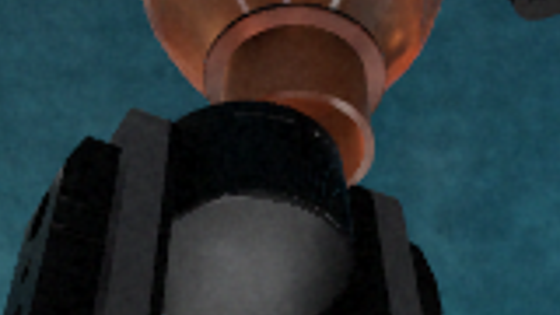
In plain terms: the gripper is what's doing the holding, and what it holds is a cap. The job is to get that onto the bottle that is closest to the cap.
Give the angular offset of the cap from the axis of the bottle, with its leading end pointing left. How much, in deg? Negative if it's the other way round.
4
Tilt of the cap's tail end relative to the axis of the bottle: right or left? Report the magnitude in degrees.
right, 4°
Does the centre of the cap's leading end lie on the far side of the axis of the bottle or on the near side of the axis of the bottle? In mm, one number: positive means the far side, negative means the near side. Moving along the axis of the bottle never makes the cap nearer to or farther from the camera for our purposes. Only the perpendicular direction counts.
-3
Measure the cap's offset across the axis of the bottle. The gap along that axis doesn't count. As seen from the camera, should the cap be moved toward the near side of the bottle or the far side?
far
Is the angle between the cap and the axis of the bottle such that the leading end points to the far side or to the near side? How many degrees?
far side, 1°
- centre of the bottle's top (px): (296, 150)
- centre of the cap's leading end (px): (243, 175)
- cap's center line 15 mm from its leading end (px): (246, 258)
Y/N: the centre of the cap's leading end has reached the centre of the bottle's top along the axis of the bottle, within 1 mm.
no
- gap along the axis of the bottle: 8 mm
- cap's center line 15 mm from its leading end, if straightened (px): (239, 259)
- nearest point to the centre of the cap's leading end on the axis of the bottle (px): (297, 191)
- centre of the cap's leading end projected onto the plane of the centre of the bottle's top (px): (245, 134)
